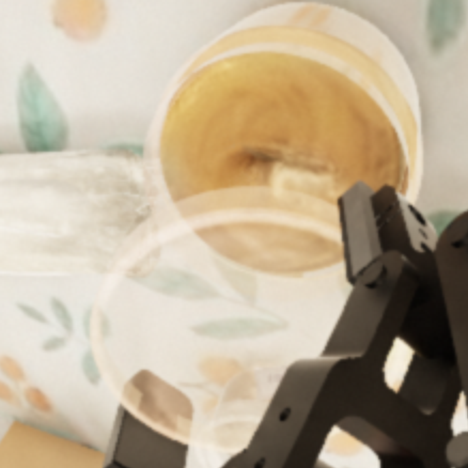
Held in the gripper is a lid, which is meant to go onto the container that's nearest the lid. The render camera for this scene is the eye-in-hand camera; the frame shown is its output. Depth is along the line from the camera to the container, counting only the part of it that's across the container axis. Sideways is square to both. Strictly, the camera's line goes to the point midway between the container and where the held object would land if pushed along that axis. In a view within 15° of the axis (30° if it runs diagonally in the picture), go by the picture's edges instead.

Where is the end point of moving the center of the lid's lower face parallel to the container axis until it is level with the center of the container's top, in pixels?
[276, 258]

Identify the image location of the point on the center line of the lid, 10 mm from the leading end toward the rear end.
[252, 351]

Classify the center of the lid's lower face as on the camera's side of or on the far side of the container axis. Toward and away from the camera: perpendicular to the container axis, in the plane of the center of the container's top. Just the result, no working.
Far side

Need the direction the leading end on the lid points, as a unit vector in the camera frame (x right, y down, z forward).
[-0.05, -0.54, 0.84]

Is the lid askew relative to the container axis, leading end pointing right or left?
Left

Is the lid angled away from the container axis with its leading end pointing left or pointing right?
Left

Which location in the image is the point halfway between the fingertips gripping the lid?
[257, 302]

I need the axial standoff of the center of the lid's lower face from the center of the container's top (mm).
34.9

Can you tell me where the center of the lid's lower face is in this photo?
[251, 326]

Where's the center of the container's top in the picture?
[276, 168]
